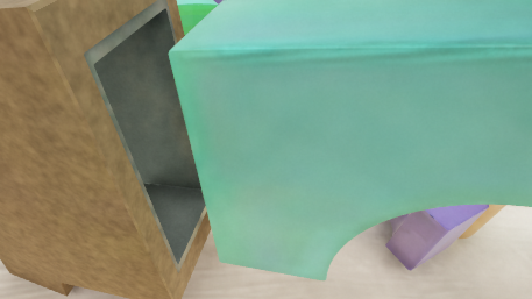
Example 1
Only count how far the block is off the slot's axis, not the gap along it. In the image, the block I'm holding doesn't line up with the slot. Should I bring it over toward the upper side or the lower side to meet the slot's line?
lower
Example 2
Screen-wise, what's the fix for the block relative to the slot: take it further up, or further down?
Take it further down on the screen.
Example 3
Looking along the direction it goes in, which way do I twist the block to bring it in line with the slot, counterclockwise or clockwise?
Twist it 2° counterclockwise.
